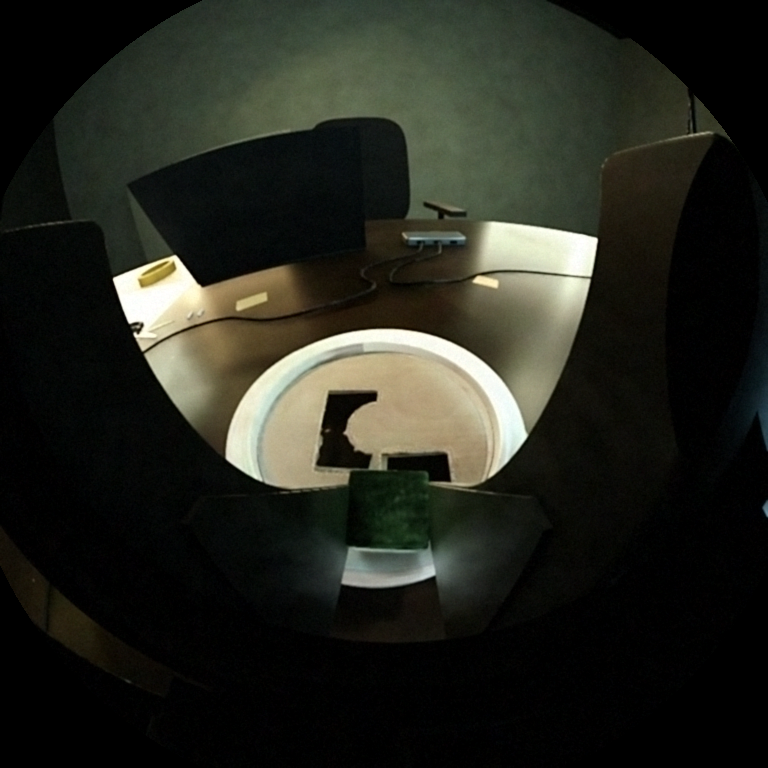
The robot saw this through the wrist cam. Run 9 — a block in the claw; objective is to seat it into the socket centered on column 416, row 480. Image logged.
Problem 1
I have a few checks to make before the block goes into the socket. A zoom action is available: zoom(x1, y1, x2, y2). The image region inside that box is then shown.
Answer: zoom(230, 400, 540, 710)
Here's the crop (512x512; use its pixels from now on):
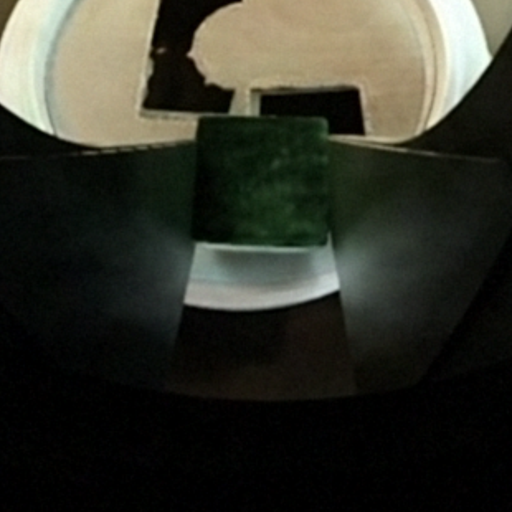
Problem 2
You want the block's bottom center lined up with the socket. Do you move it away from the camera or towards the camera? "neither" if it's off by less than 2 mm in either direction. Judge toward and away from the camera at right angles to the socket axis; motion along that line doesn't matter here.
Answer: Away
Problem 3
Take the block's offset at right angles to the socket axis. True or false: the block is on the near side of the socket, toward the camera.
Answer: True
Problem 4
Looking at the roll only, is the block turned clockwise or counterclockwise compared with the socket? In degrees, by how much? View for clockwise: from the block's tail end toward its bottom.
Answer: Clockwise, 3°
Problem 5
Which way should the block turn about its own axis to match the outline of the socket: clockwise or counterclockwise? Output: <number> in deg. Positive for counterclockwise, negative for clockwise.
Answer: 3
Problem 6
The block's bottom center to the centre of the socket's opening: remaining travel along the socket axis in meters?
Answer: 0.009 m
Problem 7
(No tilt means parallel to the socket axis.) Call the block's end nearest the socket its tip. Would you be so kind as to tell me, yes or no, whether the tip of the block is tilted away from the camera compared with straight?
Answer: Yes
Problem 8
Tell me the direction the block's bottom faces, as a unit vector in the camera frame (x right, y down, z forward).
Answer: [0.06, 0.57, 0.82]
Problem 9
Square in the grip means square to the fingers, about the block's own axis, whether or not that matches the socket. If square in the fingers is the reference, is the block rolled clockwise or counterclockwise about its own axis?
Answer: Clockwise
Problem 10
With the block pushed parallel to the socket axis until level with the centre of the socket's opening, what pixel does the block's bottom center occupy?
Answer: (265, 209)
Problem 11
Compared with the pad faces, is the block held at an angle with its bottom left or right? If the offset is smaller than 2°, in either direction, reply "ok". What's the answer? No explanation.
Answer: ok
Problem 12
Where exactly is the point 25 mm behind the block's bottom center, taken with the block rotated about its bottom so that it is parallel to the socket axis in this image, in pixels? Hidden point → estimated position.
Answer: (263, 162)
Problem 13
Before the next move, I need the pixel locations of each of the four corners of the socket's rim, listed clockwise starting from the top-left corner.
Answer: (249, 88), (359, 84), (373, 179), (249, 185)
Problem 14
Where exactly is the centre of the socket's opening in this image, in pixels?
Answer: (308, 132)
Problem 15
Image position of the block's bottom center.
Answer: (264, 198)
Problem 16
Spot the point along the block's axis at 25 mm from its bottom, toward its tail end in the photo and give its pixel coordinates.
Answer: (260, 182)
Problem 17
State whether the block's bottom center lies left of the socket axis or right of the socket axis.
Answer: Left
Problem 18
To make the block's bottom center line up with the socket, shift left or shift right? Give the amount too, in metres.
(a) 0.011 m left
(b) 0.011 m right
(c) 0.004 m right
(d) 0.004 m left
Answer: b
